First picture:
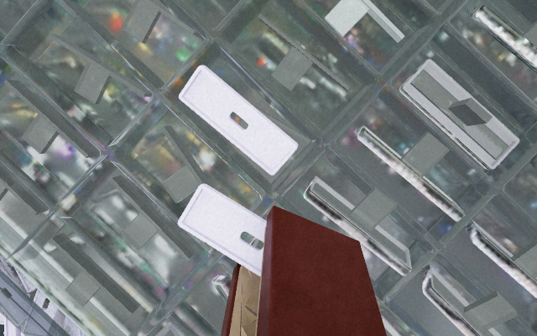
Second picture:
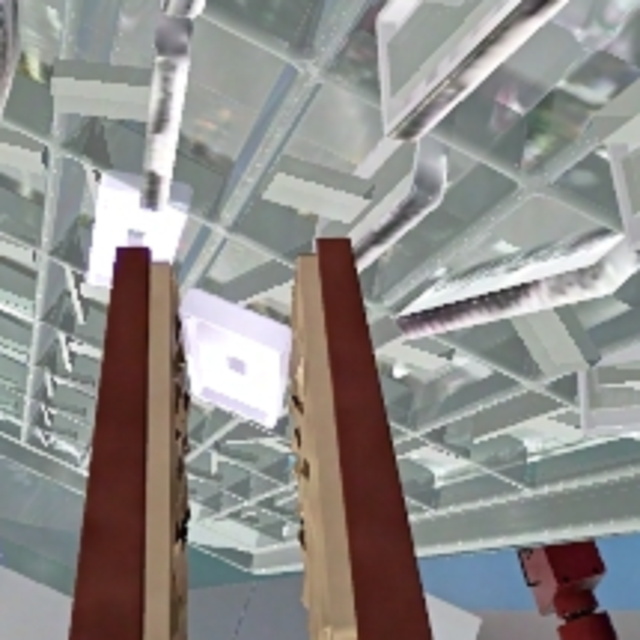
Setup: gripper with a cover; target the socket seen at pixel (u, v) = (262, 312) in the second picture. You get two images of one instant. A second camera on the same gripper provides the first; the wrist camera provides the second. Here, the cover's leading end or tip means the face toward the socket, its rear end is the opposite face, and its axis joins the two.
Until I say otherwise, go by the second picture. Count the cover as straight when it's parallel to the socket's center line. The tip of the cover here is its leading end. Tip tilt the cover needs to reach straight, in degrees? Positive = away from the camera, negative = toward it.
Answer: +2°
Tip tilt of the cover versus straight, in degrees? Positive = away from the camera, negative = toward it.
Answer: -2°
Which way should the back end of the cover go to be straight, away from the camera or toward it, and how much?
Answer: Toward the camera, 2 degrees.
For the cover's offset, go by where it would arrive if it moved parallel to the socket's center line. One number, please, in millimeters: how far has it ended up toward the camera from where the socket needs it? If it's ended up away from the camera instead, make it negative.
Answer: +24.6 mm
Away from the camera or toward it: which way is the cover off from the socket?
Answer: toward
